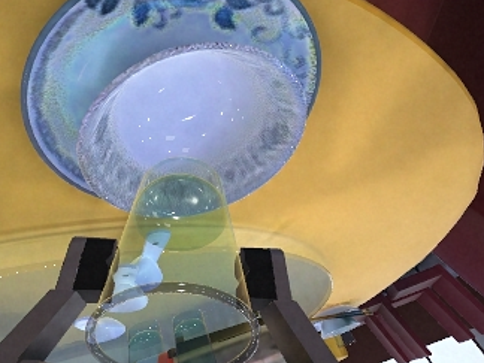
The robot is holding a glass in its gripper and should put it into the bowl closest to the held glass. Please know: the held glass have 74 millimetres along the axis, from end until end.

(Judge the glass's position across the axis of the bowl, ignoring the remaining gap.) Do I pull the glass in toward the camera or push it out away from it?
Pull it in toward the camera, 14 mm.
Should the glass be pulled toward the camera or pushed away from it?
pulled
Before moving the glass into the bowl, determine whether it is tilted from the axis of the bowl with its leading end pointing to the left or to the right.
right
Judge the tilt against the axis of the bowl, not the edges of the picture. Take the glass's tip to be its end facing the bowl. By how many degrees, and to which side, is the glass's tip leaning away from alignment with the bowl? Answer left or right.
10.1 degrees, right
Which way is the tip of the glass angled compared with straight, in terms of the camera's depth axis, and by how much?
Away from the camera, 18.3°
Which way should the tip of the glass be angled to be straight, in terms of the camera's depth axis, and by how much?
Toward the camera, 18.3°
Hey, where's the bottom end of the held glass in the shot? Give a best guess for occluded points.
[182, 188]
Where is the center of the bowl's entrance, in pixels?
[201, 152]
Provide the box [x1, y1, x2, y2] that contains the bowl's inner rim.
[83, 49, 302, 216]
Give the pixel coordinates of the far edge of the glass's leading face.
[189, 216]
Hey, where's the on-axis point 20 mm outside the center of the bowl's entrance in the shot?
[213, 184]
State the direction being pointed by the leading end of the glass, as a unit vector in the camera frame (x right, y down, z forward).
[-0.02, -0.49, 0.87]
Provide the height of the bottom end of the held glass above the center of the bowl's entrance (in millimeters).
7
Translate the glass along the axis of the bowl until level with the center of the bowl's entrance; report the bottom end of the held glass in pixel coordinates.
[179, 177]
